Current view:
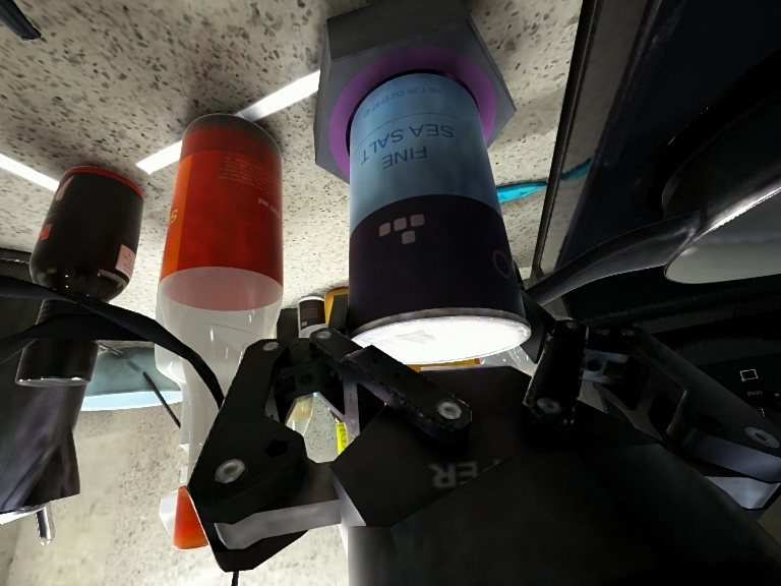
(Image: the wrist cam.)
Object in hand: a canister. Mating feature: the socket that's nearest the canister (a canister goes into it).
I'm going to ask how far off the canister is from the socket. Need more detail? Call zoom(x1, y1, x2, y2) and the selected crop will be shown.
zoom(160, 0, 630, 470)
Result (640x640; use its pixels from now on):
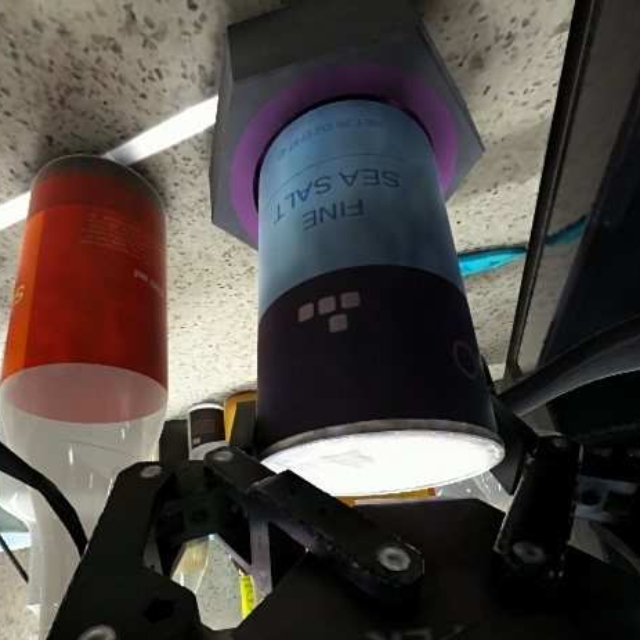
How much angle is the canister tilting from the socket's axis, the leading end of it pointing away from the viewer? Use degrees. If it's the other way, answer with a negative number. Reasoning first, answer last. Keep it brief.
If it were straight, the canister would be seen about 43° from end-on
It's seen about 41° from end-on
Its rear end leans 43 - 41 = 2° toward the viewer, so its leading end points away from the viewer
Answer: 2
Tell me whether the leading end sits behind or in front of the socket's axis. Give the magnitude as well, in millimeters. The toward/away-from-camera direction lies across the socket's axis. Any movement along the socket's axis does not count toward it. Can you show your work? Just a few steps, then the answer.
Leading end at (346, 191), socket at (343, 189)
Gap along the axis ≈ 4.1 mm
Pushed straight in, it lands at (344, 185)
Its miss has a component of 3.1 px toward the viewer
Scale that way ≈ 1.67 px/mm
Offset = 3.1 / 1.67 = 1.9 mm
Answer: In front, 1.9 mm
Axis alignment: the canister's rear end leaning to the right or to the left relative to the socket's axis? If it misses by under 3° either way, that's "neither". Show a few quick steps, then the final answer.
Leading end at (346, 191)
50 mm back along its center line: (355, 274)
If it were straight, that would be at (365, 274)
The difference has a component of 9.7 px to the left
At about 2.32 px/mm, that's 9.7 / 2.32 = 4.2 mm
Its rear end leans asin(4.2 / 50) = 5° that way, so its leading end points to the right
Answer: Left
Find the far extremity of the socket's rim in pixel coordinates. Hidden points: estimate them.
(357, 248)
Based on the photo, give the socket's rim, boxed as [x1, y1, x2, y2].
[252, 93, 433, 253]
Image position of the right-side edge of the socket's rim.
(434, 159)
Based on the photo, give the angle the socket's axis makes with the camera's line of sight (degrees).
42°
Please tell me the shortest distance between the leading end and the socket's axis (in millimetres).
2.2 mm
